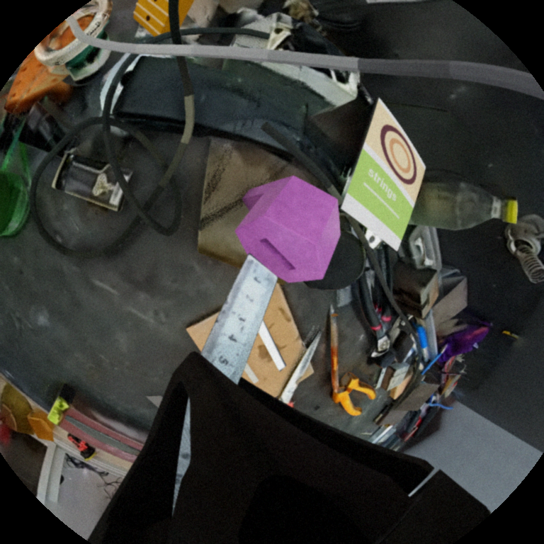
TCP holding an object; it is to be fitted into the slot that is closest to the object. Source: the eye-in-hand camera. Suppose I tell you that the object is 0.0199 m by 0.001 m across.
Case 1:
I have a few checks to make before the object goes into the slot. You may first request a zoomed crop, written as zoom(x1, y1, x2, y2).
zoom(170, 160, 360, 350)
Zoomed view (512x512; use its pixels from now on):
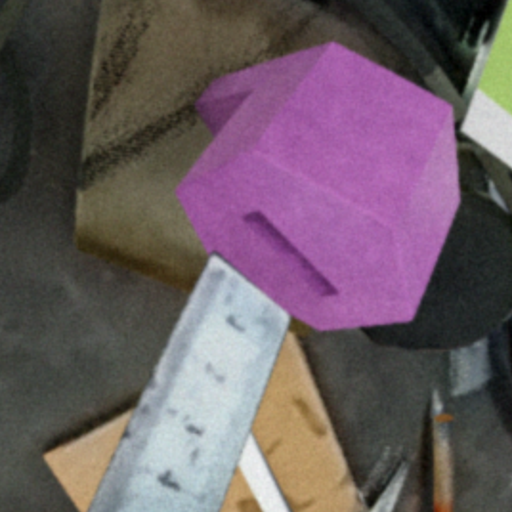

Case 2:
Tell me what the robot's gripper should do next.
Swing the object's tail end 6° to the left and 11° away from the viewer, pivoting on its leading end. Turn it 6° clockwise, as seen from its tail end. Move the object 4 mm to the right and 3 mm away from the viewer. Then slide it straight in.

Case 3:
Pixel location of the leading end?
[254, 282]

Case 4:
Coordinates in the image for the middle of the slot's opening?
[291, 256]

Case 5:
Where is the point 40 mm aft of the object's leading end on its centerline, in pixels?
[170, 478]

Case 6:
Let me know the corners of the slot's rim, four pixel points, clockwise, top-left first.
[239, 216], [258, 209], [340, 294], [321, 297]

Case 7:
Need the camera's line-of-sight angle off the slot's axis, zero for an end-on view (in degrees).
59°

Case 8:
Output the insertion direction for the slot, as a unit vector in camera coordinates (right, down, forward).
[0.44, -0.78, 0.45]

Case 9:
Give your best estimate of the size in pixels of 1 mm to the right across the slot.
5.1

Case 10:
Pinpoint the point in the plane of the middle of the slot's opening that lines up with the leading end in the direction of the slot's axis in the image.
[280, 239]
